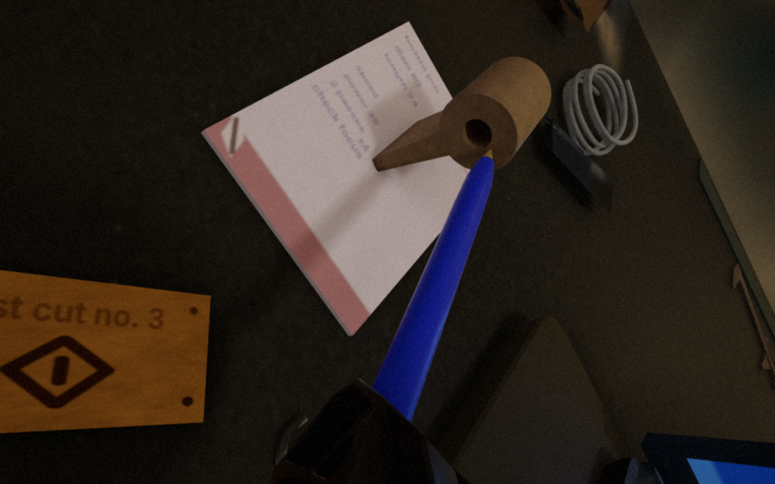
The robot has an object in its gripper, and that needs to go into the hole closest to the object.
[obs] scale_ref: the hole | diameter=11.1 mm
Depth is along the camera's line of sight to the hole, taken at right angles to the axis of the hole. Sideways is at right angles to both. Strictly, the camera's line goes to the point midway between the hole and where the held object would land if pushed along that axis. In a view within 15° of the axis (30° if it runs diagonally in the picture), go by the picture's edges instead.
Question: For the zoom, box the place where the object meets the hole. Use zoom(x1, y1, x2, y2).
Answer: zoom(430, 100, 530, 200)
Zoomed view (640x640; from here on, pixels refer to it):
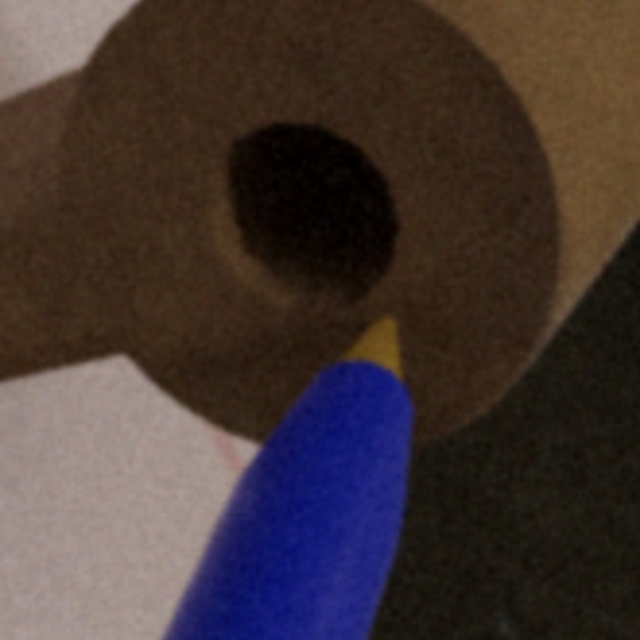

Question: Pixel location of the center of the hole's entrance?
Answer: [300, 219]

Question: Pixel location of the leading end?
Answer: [386, 324]

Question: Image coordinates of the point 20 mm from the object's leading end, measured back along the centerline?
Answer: [321, 490]

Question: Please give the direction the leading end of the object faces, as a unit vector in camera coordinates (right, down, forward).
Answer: [0.31, -0.55, 0.77]

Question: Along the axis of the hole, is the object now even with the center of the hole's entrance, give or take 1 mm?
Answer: Yes

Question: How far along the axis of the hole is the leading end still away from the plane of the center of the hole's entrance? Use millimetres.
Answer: 0.5 mm

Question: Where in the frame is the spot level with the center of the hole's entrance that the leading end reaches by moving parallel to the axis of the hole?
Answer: [390, 321]

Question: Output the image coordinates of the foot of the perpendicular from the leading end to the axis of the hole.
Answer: [297, 222]

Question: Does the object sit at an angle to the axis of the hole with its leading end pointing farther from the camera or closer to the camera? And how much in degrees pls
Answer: 7 degrees farther

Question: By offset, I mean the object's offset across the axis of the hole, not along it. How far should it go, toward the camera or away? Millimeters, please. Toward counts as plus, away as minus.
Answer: +1.1 mm

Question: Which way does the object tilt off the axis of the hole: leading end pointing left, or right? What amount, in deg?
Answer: 8 degrees left

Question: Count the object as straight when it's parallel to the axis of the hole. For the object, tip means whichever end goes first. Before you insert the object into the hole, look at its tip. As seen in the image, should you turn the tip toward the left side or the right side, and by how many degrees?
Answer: The right side, 8 degrees

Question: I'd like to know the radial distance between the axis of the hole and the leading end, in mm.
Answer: 7.5
